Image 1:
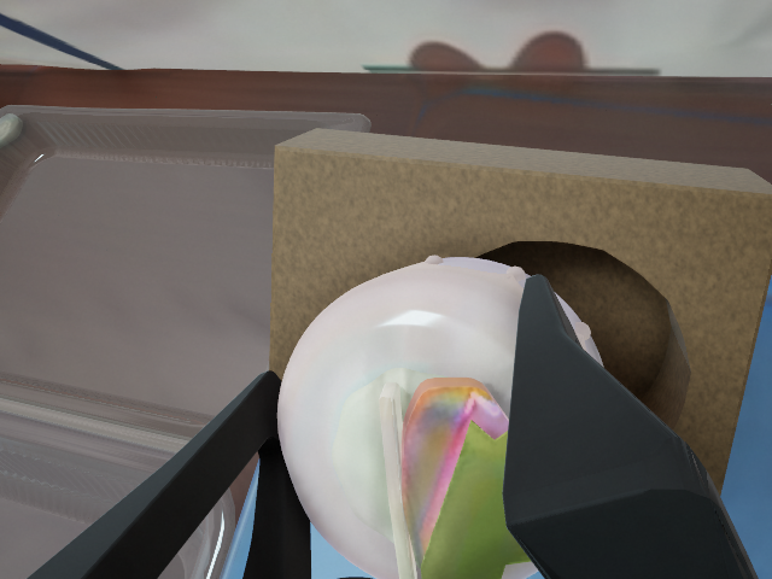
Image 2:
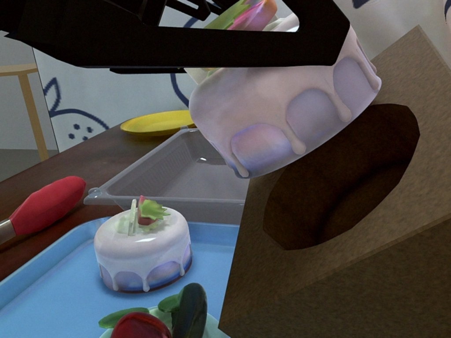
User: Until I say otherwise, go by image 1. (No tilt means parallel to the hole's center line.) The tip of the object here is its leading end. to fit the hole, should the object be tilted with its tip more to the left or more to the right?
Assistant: left

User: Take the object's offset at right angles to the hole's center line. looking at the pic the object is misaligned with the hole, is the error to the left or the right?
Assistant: to the left

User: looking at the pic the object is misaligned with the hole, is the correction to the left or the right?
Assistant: to the right

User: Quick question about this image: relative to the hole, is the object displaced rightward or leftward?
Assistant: It's displaced leftward.

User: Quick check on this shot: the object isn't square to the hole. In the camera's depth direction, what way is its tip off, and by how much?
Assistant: Away from the camera, 7.3°

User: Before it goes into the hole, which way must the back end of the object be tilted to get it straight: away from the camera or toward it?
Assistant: The back end must be tilted 7.3° away from the camera.

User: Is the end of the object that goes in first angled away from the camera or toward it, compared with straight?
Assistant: away

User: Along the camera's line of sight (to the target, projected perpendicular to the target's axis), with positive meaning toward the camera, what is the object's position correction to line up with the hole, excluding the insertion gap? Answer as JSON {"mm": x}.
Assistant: {"mm": 2.0}
